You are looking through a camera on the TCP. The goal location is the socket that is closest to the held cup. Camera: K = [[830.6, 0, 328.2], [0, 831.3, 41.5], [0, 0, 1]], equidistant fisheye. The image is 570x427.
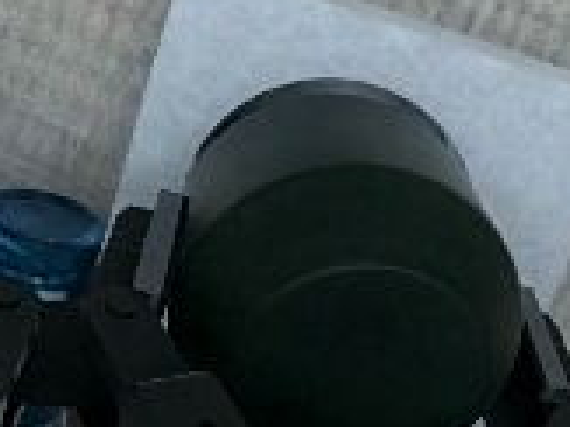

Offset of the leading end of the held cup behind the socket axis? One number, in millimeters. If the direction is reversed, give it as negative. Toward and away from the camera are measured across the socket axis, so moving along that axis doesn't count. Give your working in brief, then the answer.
Leading end at (326, 241), socket at (327, 224)
Gap along the axis ≈ 8.1 mm
Pushed straight in, it lands at (325, 229)
Its miss has a component of 4.7 px away from the viewer
Scale that way ≈ 3.58 px/mm
Offset = 4.7 / 3.58 = 1.3 mm
Final answer: 1.3

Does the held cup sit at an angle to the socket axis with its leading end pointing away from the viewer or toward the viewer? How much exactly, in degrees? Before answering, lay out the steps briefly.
Leading end at (326, 241)
50 mm back along its center line: (349, 337)
If it were straight, that would be at (334, 336)
The difference has a component of 2.2 px away from the viewer
At about 4.43 px/mm, that's 2.2 / 4.43 = 0.5 mm
Its tail end leans asin(0.5 / 50) = 1° that way, so its leading end points toward the viewer
Final answer: 1 degree toward
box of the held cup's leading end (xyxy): [174, 93, 474, 370]
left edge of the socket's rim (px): (179, 236)
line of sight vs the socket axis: 21 degrees
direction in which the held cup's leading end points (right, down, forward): [-0.09, -0.15, 0.98]
